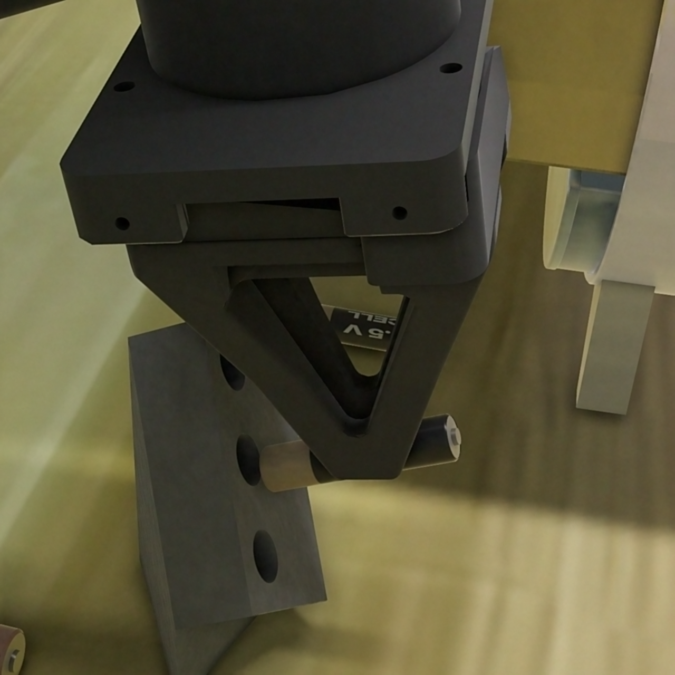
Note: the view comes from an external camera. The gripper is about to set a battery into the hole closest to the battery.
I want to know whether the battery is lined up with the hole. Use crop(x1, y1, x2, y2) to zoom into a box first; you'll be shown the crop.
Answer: crop(180, 390, 320, 530)
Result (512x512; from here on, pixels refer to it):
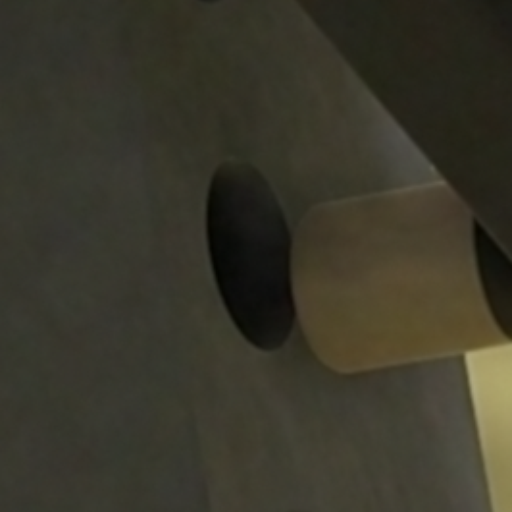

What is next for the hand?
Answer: Tilt the battery's back end 2° up in the image and 2° towards the camera, pivoting on its leading end. Move the battery 3.0 mm up in the image and 1.9 mm towards the camera. Then guide it straight in.

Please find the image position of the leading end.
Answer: (322, 290)

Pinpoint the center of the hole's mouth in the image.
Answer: (252, 254)

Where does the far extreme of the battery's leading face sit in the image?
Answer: (354, 282)

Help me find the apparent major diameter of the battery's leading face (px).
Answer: 170

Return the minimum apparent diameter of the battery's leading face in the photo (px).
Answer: 65

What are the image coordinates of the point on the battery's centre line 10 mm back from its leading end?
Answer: (473, 263)

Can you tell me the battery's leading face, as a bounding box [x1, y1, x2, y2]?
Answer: [287, 206, 357, 374]

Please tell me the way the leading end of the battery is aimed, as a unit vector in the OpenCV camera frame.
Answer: [-0.93, 0.19, 0.33]

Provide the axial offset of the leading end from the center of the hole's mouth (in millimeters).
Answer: 3.2

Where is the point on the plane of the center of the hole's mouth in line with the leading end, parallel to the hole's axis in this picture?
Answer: (275, 300)
